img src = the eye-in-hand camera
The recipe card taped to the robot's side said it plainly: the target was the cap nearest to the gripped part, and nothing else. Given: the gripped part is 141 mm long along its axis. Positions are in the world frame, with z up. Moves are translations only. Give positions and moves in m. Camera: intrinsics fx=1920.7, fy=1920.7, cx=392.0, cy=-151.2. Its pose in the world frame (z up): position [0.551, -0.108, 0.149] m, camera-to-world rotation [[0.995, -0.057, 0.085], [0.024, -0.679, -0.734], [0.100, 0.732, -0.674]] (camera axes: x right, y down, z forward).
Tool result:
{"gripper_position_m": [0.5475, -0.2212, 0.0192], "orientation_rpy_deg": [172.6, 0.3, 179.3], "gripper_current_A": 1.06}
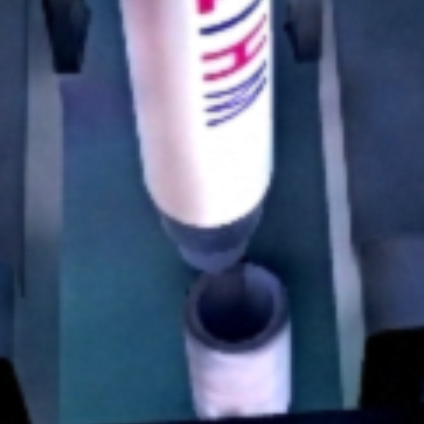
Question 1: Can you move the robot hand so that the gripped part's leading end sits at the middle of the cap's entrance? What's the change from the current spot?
[0.0025, -0.0068, 0.0024]
